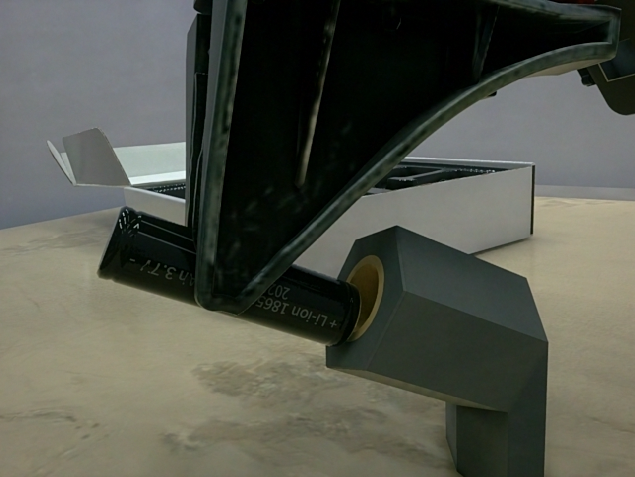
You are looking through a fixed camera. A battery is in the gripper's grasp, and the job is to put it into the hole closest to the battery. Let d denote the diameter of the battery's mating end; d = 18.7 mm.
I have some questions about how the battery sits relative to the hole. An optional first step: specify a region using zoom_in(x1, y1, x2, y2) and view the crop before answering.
zoom_in(60, 70, 430, 440)
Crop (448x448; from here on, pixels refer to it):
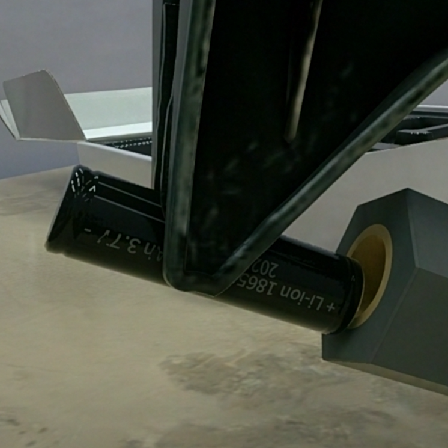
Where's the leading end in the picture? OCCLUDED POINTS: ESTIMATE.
(347, 298)
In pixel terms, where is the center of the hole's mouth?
(362, 275)
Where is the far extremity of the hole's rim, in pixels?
(344, 270)
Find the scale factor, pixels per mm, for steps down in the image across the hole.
4.3
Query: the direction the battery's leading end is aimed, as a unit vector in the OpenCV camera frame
[0.87, 0.33, 0.35]
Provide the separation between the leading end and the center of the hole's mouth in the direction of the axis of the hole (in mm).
1.0 mm
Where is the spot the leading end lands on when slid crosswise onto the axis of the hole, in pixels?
(358, 274)
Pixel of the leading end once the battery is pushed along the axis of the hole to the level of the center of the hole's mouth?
(351, 299)
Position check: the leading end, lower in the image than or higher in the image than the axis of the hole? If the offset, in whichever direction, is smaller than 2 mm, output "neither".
lower
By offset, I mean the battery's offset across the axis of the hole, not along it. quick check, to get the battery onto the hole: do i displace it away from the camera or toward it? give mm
toward the camera, 1.5 mm
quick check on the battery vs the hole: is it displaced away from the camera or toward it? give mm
away from the camera, 1.5 mm
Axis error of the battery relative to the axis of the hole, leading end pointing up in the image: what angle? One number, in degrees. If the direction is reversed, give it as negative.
0
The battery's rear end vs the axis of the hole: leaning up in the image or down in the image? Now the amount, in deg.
0 degrees
